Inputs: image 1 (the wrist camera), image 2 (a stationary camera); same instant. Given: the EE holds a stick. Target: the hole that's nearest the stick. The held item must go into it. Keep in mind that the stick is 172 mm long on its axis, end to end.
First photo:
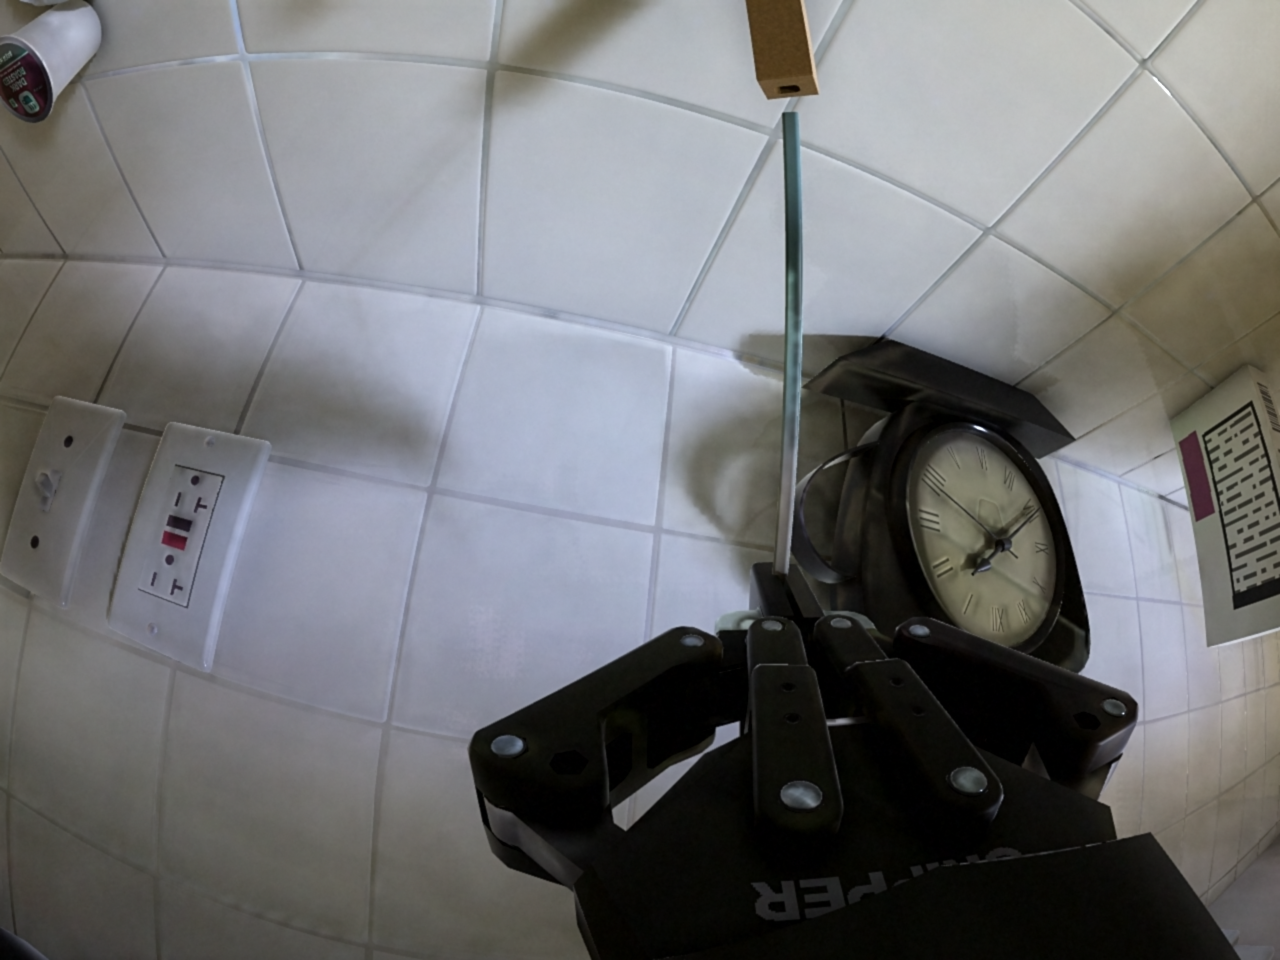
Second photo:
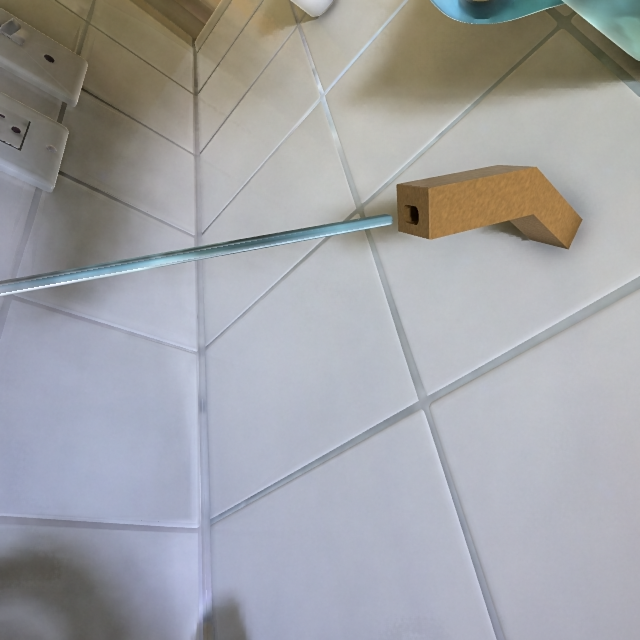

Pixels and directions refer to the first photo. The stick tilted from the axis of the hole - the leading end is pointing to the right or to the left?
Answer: right
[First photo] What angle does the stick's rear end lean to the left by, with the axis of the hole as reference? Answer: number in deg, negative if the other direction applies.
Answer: 4
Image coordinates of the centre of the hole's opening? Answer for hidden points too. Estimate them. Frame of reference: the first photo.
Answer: (787, 89)
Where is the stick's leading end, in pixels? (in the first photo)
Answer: (790, 113)
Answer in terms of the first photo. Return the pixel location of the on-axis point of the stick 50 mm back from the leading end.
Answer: (793, 295)
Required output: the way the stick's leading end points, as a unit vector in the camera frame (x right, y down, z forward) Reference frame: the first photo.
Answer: [0.00, -0.97, -0.24]
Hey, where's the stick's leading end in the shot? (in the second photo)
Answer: (388, 219)
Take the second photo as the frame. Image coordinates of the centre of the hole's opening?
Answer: (411, 214)
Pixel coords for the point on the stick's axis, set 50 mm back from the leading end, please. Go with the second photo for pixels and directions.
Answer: (203, 252)
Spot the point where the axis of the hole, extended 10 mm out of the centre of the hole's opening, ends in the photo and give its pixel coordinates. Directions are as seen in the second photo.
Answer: (380, 221)
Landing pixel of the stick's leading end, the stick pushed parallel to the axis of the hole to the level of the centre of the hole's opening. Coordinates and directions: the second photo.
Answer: (410, 214)
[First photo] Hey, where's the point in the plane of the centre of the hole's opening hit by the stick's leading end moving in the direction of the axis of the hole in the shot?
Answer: (787, 89)
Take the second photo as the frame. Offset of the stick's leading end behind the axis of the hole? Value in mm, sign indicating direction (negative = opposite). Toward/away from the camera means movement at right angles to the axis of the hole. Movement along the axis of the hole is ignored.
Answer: 0.0
